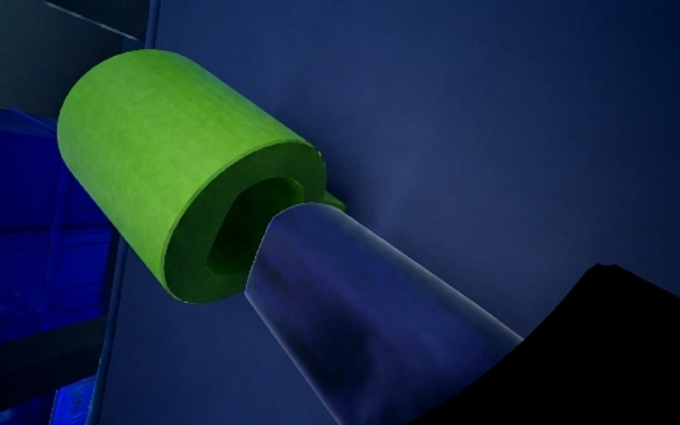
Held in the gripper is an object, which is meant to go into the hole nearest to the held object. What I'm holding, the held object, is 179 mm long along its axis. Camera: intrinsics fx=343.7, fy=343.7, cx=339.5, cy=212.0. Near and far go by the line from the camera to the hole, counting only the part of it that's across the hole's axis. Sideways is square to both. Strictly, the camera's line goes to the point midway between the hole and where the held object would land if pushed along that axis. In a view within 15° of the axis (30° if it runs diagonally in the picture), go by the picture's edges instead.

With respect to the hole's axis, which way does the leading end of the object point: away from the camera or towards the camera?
away
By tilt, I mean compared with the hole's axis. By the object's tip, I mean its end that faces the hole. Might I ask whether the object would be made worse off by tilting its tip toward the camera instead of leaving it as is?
No
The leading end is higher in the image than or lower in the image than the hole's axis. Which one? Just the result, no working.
higher
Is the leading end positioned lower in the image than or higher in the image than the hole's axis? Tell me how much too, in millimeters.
higher, 2 mm
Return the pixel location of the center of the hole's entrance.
(259, 228)
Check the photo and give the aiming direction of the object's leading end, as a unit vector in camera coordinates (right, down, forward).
[-0.61, -0.43, 0.66]
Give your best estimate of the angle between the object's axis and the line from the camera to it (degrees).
48°
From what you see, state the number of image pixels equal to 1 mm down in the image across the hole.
3.6
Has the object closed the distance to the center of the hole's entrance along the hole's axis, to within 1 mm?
no
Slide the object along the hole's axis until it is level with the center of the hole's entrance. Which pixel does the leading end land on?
(265, 225)
